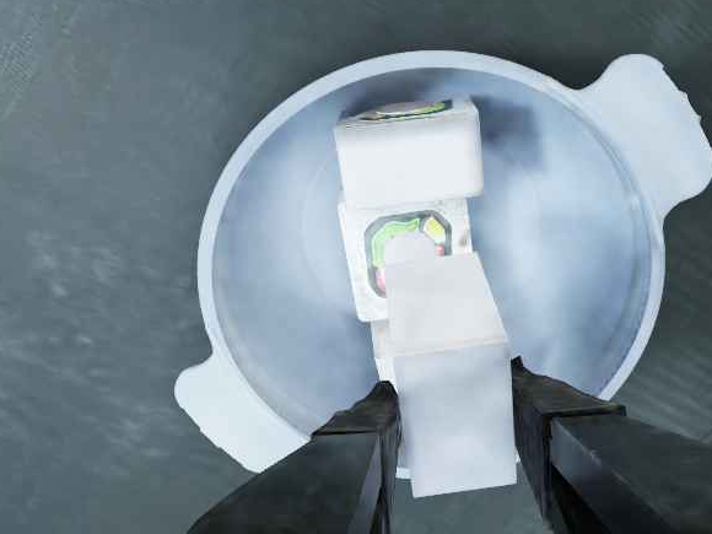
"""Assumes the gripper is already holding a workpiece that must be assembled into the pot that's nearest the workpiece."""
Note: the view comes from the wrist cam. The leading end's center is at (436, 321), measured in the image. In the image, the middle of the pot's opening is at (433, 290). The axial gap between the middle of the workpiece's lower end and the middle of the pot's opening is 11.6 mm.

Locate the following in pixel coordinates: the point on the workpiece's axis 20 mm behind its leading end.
(446, 369)

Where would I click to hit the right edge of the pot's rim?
(649, 246)

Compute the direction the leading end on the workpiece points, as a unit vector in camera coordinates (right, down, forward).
[-0.07, -0.46, 0.89]

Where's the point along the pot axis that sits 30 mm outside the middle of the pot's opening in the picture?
(444, 344)

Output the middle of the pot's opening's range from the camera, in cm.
18.0 cm

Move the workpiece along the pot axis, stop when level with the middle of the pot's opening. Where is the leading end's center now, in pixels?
(432, 301)

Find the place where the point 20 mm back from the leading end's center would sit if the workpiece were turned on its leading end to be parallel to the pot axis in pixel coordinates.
(444, 360)

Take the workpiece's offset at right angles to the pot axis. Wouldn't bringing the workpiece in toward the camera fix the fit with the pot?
Yes

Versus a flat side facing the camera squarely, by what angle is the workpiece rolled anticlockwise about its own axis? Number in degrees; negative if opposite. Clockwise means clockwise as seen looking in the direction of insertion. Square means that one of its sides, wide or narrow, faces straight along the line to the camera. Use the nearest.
-5

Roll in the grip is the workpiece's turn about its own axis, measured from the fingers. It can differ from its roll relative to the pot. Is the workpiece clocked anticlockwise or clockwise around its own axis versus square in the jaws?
Anticlockwise

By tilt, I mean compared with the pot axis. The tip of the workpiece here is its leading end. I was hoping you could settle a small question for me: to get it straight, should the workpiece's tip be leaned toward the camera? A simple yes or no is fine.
No
